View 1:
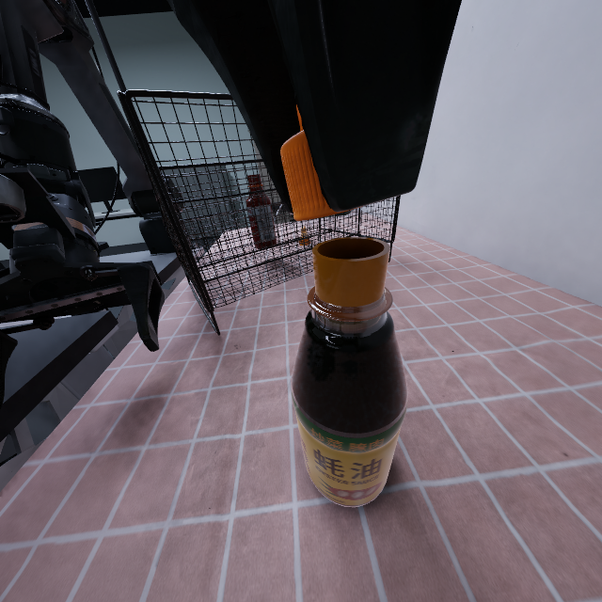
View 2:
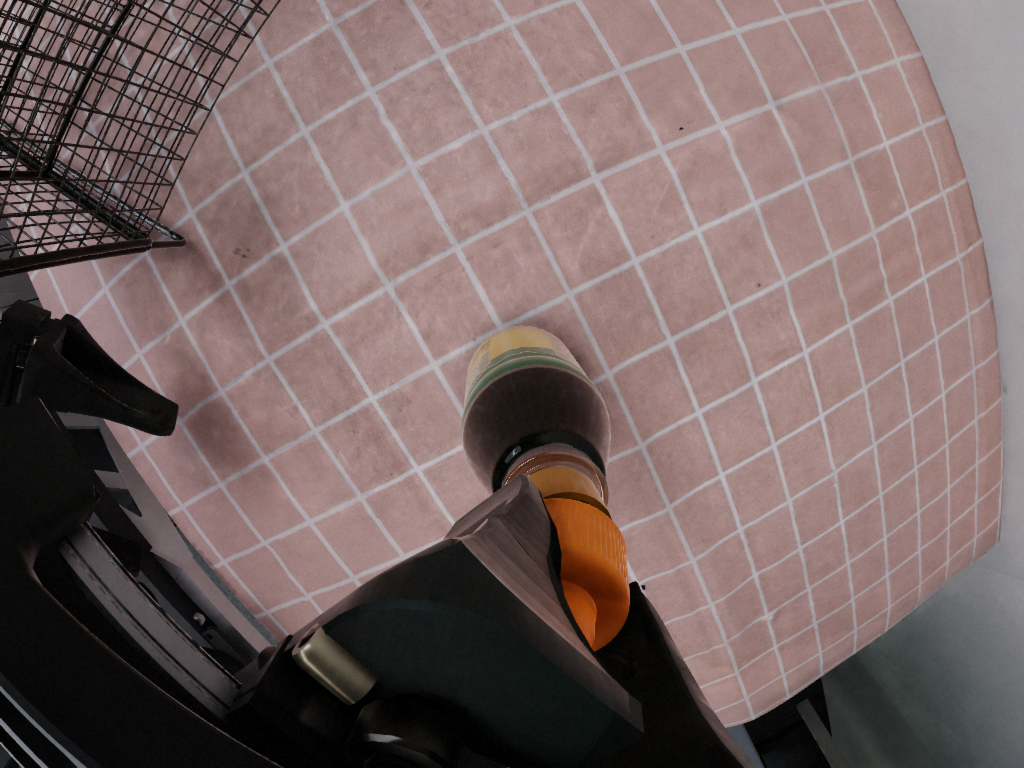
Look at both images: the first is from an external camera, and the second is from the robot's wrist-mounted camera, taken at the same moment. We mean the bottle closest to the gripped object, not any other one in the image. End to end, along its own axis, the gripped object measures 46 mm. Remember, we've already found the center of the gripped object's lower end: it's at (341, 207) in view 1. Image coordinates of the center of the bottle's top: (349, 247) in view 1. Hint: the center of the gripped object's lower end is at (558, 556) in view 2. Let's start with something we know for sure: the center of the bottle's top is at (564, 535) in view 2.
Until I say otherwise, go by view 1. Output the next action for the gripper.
Tilt the gripped object's back end 9.8° right and 3.2° towards the camera, pivoting on its leading end. Move the gripped object 3 mm right and 3 mm towards the camera. Then slide it straight on.
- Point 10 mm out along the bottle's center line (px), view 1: (350, 215)
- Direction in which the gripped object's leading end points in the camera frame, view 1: [0.25, 0.87, 0.43]
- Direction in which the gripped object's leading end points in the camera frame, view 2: [0.12, -0.26, 0.96]
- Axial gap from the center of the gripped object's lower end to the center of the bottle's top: 12 mm
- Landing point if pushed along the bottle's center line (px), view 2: (551, 528)
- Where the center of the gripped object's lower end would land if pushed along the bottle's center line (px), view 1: (341, 245)
